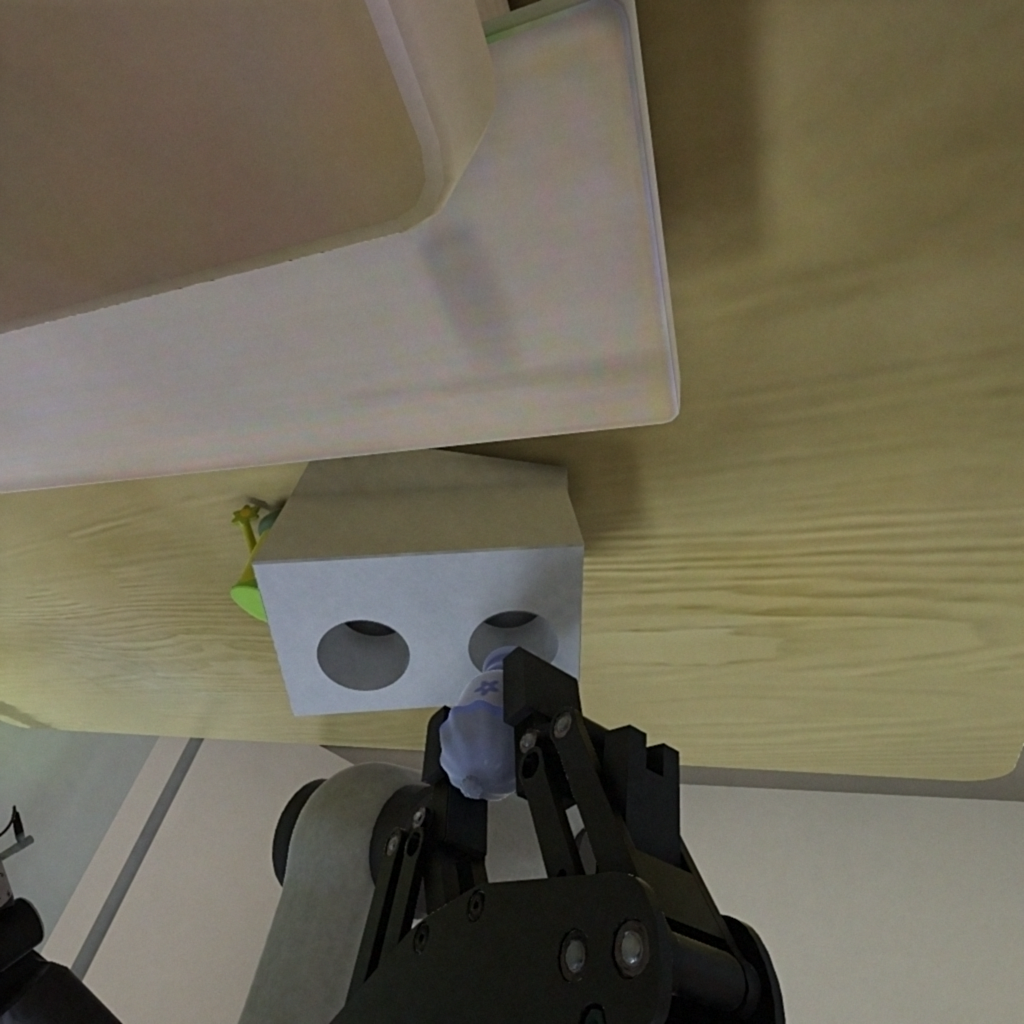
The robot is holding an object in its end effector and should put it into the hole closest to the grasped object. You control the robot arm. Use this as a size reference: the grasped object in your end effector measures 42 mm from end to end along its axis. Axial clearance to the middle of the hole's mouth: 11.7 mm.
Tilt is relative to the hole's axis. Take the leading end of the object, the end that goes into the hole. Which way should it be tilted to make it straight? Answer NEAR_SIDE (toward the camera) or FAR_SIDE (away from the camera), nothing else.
NEAR_SIDE
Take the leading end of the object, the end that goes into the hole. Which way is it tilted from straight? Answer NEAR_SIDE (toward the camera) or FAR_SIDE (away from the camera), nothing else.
FAR_SIDE
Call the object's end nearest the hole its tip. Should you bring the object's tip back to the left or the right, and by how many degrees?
The left, 18°
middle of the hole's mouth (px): (513, 647)
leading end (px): (518, 676)
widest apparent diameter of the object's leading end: 73 px
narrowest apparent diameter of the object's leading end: 58 px
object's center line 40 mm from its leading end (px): (470, 787)
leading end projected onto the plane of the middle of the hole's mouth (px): (515, 647)
